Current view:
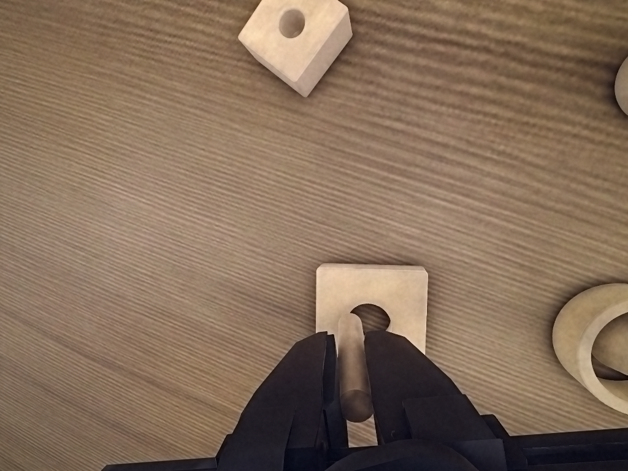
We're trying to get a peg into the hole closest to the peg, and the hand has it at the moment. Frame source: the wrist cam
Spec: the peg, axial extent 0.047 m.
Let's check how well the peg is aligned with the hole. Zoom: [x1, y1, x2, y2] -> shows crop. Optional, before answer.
[290, 240, 430, 380]
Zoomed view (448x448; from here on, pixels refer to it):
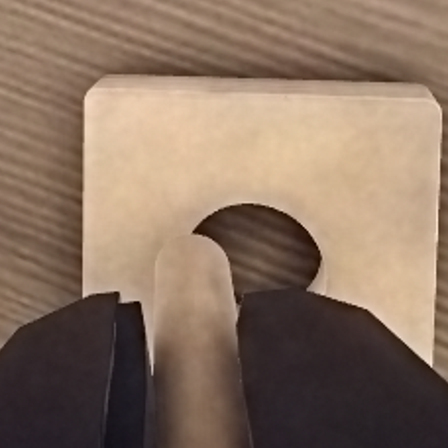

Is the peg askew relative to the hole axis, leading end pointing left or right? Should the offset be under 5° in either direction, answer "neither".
left

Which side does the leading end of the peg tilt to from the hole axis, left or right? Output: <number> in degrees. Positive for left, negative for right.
7.8

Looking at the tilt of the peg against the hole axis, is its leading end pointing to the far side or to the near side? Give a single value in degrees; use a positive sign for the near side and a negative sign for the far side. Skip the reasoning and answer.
1.0

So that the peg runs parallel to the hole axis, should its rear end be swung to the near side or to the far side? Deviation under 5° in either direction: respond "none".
none

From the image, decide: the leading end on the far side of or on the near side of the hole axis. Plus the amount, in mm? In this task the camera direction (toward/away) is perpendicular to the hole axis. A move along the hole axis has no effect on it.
near side, 0.8 mm
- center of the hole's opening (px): (251, 273)
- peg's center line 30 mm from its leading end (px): (202, 407)
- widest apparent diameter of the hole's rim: 147 px
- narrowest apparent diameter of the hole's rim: 134 px
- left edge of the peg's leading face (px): (155, 260)
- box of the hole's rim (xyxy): [180, 205, 325, 341]
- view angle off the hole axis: 22.2°
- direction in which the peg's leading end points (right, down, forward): [0.09, -0.14, 0.99]
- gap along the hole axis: 4.1 mm
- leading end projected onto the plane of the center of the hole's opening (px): (195, 254)
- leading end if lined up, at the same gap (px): (250, 287)
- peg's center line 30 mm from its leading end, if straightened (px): (158, 391)
